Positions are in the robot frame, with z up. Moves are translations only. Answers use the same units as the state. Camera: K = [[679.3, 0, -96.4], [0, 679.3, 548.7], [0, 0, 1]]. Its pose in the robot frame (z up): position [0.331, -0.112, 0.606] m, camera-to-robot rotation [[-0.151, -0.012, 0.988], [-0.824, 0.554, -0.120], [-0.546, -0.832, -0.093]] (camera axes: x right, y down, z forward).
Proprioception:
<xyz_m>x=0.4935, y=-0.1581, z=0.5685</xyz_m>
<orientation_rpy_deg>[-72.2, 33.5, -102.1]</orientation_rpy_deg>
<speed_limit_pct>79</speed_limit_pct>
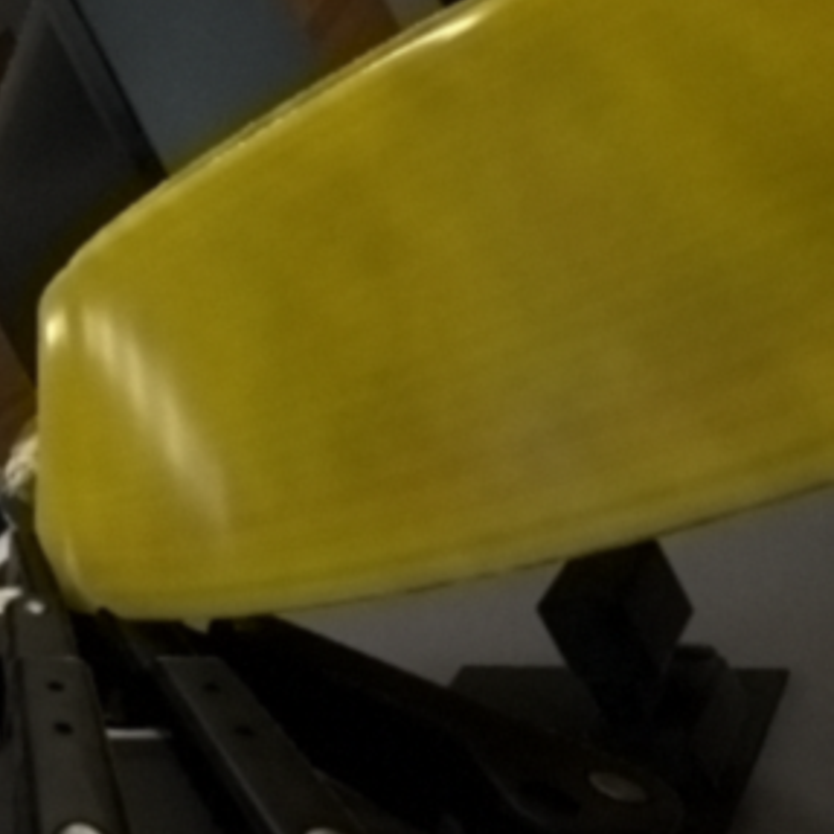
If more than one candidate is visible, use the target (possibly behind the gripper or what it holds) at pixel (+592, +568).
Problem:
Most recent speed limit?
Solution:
79%
